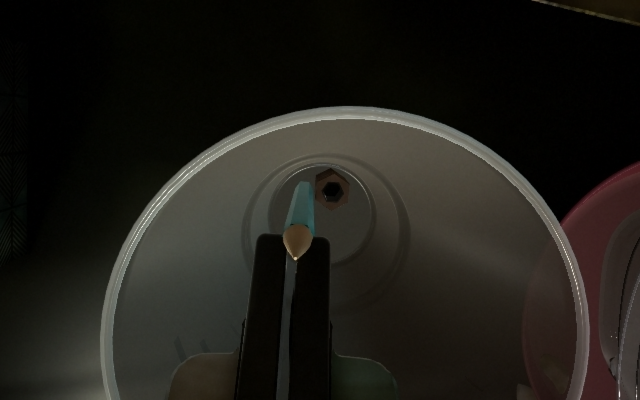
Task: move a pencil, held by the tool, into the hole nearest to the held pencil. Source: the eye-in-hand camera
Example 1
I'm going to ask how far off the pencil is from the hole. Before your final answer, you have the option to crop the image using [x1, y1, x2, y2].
[230, 130, 360, 260]
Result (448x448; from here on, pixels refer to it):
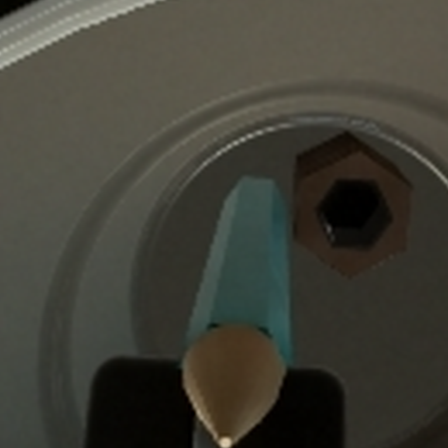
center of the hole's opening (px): [354, 214]
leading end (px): [255, 204]
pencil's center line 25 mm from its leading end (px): [254, 238]
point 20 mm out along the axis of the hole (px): [362, 234]

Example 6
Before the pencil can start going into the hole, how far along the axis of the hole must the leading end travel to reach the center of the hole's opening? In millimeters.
Can't tell exactly from nearly end-on: roughly 14 to 39 mm. A look from the side would help.
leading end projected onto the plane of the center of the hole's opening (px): [256, 176]

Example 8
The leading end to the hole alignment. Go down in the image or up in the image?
down

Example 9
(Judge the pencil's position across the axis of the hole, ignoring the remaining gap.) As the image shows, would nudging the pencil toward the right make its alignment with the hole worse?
No

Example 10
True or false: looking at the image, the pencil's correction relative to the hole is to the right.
True

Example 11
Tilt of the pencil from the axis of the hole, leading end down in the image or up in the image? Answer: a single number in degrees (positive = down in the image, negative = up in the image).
-1.4
